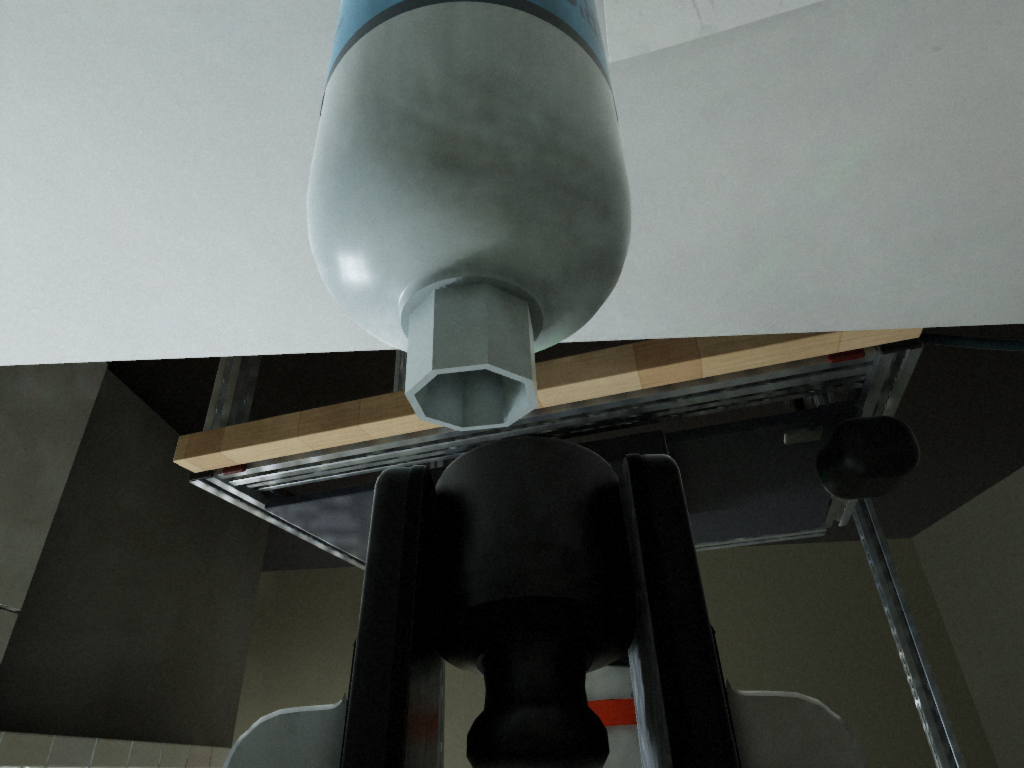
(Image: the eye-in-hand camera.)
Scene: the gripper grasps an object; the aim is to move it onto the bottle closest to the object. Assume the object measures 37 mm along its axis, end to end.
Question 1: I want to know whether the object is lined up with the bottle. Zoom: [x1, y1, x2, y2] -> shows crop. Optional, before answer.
[320, 168, 920, 768]
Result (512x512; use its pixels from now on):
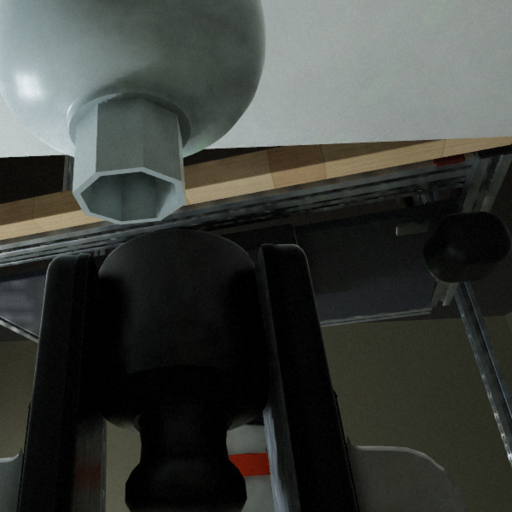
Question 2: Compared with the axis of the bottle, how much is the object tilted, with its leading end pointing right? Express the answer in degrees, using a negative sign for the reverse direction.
1
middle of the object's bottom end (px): (177, 277)
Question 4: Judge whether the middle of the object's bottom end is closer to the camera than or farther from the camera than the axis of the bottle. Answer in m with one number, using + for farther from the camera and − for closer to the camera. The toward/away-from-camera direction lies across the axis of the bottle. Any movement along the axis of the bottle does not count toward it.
-0.0031
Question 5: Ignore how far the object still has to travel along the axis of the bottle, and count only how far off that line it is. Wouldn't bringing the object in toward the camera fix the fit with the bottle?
No
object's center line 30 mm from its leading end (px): (184, 462)
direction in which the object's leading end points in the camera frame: [-0.01, -0.70, 0.71]
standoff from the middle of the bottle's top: 0.0180 m
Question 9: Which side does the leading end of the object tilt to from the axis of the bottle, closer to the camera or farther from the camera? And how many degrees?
farther, 14°
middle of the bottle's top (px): (130, 198)
